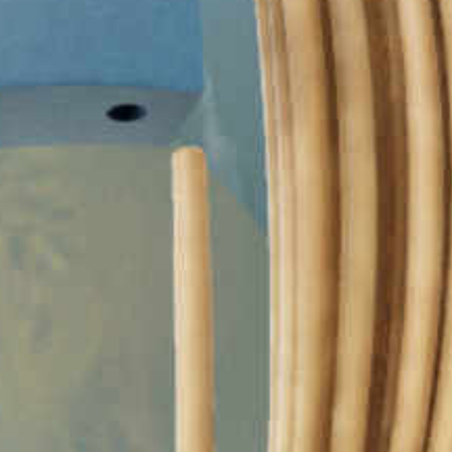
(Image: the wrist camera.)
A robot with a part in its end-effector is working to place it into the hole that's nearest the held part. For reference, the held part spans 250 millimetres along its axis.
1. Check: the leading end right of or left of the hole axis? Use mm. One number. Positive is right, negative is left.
+9.8
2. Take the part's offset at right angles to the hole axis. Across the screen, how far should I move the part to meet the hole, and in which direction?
9.8 mm to the left
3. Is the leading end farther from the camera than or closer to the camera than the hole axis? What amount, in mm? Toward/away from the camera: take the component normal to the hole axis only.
closer, 0.6 mm
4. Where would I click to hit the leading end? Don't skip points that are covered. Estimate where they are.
[188, 150]
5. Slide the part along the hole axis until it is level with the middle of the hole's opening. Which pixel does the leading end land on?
[187, 110]
